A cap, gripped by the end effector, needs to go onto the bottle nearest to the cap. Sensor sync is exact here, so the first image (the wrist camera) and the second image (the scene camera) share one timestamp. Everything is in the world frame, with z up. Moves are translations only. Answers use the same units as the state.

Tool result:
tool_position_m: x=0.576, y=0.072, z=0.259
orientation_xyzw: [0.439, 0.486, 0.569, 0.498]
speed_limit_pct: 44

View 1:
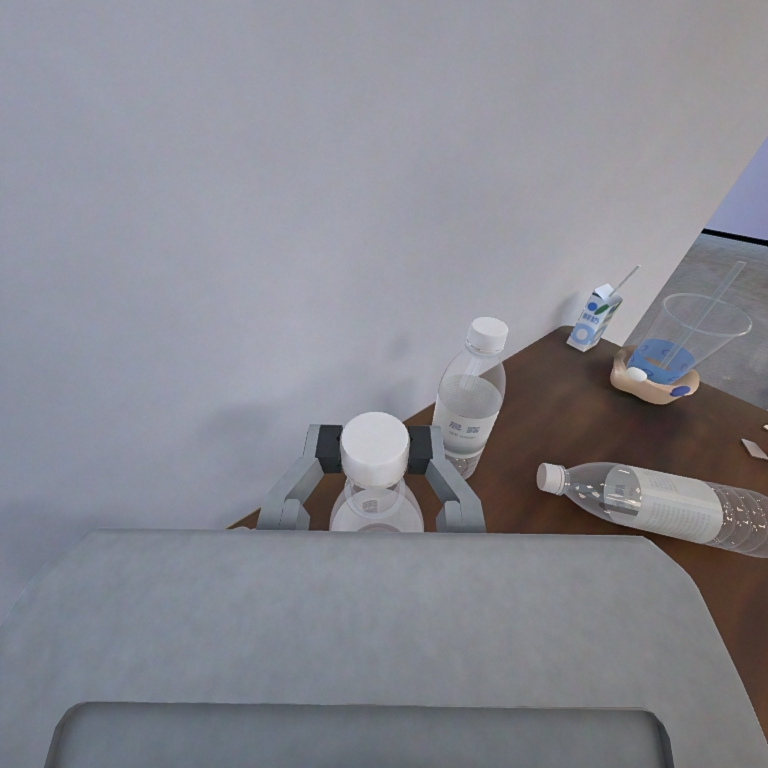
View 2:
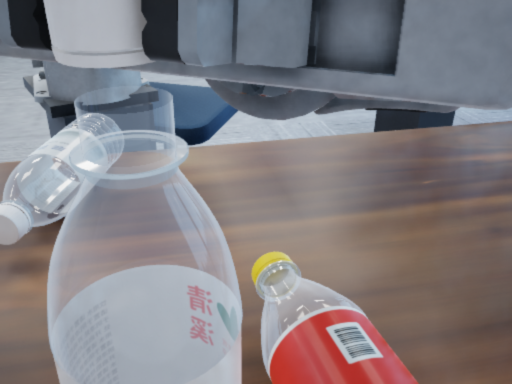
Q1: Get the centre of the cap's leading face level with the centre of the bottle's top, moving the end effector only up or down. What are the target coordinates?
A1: x=0.576, y=0.072, z=0.232
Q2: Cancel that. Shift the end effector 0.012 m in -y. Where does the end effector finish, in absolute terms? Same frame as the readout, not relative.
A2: x=0.576, y=0.060, z=0.259
